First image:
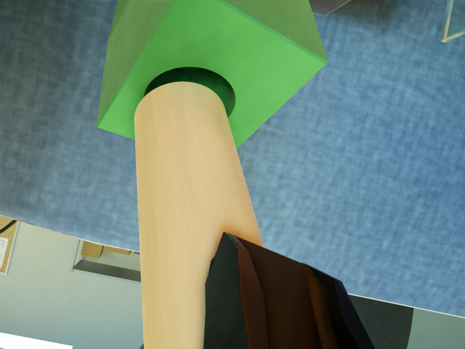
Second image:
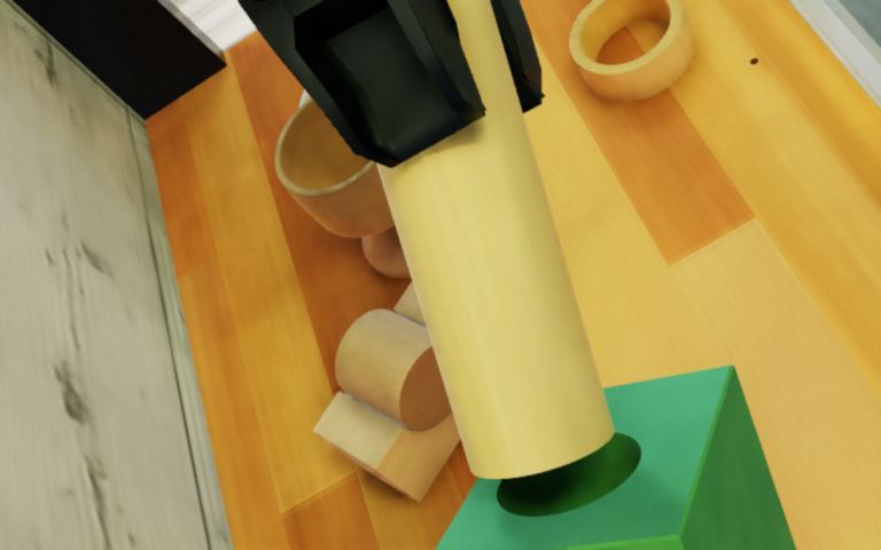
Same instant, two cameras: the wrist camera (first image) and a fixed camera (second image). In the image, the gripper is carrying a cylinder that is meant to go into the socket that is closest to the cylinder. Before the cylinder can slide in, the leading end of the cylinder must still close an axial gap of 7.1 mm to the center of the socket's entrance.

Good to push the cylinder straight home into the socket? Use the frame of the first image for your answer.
No. Tilt the cylinder's back end 5 deg left and 8 deg farther from the camera, pivoting on its leading end. Move the cylinder 3 mm right and 1 mm closer to the camera. Then push it straight in.
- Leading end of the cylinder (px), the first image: (180, 120)
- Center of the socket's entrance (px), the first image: (190, 102)
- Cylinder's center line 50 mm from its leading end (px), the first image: (202, 250)
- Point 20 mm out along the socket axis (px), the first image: (191, 150)
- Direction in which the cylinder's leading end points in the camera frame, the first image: [-0.19, -0.72, 0.67]
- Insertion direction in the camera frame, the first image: [-0.08, -0.82, 0.57]
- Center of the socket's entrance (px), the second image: (568, 472)
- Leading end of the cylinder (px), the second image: (542, 449)
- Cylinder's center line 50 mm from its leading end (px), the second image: (469, 206)
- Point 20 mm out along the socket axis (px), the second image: (533, 385)
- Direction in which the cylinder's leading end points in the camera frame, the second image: [0.29, 0.95, 0.12]
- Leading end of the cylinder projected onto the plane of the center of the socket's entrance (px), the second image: (554, 479)
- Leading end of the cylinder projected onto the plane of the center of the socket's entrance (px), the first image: (180, 104)
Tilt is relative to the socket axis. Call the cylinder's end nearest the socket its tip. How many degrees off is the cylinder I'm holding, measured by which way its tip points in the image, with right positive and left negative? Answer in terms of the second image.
-5°
